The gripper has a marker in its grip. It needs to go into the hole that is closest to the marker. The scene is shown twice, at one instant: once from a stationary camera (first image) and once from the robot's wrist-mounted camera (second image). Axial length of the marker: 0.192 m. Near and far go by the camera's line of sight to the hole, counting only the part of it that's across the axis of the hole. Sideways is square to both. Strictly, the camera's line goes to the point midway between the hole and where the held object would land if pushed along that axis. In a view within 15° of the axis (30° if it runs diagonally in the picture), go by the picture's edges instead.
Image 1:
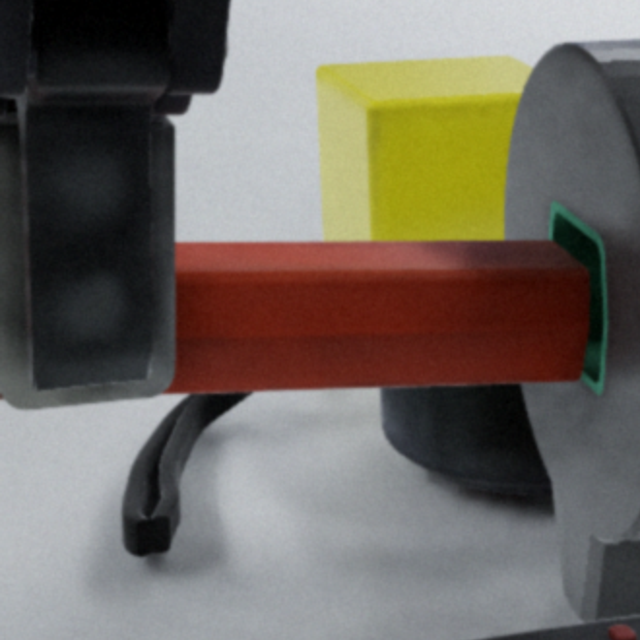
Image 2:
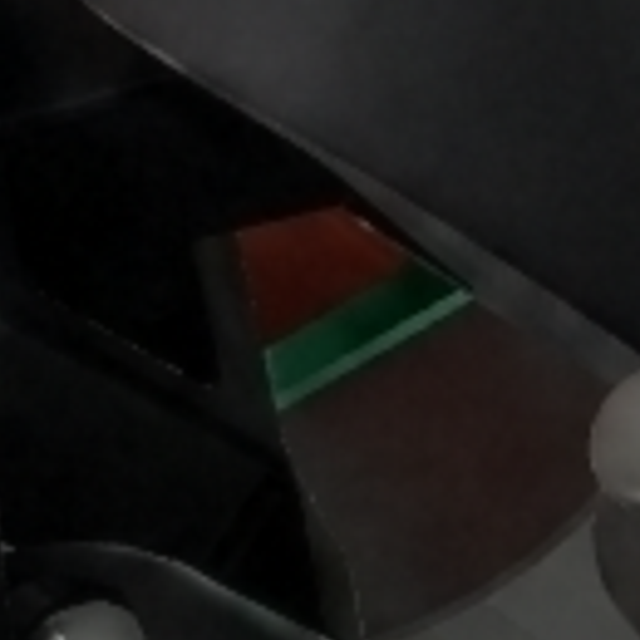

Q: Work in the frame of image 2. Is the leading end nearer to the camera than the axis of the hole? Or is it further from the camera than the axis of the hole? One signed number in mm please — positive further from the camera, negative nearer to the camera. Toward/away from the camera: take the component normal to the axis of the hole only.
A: 2
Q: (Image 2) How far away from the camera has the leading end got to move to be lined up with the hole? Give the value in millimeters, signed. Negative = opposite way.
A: -2
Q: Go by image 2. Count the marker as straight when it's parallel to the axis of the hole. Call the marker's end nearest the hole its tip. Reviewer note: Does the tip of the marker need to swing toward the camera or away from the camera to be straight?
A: The tip needs to swing 4° toward the camera.
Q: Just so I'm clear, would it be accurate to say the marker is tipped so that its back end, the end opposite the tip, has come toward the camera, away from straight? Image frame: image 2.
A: Yes
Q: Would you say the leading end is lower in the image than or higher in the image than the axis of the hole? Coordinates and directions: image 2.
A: Lower
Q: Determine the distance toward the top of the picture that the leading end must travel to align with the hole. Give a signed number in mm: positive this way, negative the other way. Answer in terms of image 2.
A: 2
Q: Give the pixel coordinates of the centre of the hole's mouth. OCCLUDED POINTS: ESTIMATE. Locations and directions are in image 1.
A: [576, 296]
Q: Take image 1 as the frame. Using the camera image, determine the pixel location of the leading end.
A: [566, 309]
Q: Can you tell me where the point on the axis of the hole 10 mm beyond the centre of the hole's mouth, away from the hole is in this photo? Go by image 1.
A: [511, 302]
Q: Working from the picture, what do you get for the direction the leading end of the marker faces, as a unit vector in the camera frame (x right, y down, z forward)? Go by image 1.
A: [0.91, -0.04, 0.42]
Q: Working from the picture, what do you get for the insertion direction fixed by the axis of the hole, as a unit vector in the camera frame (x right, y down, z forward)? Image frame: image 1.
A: [0.92, -0.11, 0.38]
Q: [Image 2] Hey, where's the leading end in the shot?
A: [298, 235]
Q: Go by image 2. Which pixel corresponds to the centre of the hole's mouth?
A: [345, 240]
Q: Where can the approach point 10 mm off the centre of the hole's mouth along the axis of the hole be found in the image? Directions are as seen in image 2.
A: [278, 183]
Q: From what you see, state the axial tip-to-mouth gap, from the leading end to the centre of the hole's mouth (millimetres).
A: 2
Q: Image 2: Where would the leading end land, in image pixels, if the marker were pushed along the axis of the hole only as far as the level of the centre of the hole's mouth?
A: [314, 248]
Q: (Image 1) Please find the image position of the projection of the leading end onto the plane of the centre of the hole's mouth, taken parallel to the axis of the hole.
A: [582, 308]
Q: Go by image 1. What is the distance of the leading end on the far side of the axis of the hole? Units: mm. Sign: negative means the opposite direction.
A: -2
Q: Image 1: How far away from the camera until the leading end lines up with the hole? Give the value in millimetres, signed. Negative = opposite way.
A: 2
